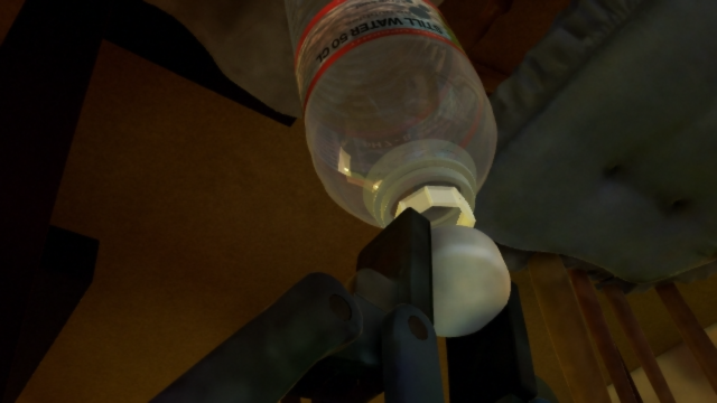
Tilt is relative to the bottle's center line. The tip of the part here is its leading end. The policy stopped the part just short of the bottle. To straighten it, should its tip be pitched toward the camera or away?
Its tip should be pitched toward the camera.
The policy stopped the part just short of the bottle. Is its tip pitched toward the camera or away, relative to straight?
Its tip is pitched away from the camera.
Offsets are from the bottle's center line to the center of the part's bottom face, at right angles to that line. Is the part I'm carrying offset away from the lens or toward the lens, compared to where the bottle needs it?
It's offset toward the lens.
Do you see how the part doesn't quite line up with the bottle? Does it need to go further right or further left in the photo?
It needs to go further right.
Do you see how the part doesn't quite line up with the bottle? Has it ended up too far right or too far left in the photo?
It's ended up too far left.
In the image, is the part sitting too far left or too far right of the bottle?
Left
